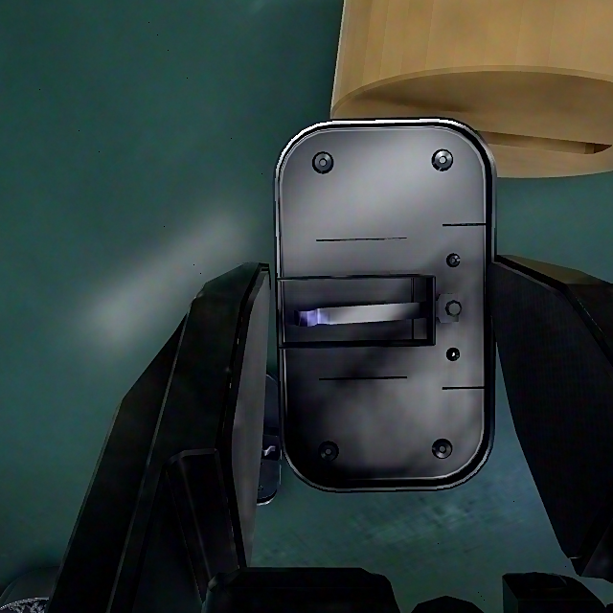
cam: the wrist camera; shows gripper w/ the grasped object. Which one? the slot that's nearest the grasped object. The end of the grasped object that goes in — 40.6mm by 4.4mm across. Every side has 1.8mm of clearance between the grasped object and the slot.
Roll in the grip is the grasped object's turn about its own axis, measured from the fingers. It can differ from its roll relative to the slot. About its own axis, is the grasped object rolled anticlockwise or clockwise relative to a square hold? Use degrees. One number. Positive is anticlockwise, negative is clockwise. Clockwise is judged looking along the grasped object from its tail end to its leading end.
-2
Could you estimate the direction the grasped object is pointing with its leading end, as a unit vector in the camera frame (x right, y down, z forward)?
[-0.02, -1.00, -0.09]
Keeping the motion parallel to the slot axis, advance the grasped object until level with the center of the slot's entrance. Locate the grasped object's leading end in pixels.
[385, 99]
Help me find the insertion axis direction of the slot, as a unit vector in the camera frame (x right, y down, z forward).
[0.12, -0.99, -0.02]
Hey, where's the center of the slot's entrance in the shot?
[495, 138]
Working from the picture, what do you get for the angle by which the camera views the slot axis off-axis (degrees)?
73
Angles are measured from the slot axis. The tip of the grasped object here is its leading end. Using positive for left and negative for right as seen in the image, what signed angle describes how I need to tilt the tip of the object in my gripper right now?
-7°
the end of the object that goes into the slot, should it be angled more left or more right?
right
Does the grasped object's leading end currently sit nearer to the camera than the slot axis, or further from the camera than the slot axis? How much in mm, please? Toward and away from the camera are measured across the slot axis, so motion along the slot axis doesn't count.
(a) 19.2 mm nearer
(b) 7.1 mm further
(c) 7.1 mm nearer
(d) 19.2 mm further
a
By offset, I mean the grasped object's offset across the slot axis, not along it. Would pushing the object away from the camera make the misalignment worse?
No
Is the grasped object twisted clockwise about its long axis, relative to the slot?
Yes
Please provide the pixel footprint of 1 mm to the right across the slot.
5.0
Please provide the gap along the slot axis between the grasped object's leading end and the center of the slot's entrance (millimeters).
3.7
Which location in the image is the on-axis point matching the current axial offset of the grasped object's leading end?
[493, 156]
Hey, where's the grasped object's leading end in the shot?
[382, 120]
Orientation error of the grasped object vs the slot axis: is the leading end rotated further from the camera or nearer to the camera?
Nearer
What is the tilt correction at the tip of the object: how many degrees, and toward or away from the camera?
6° away from the camera
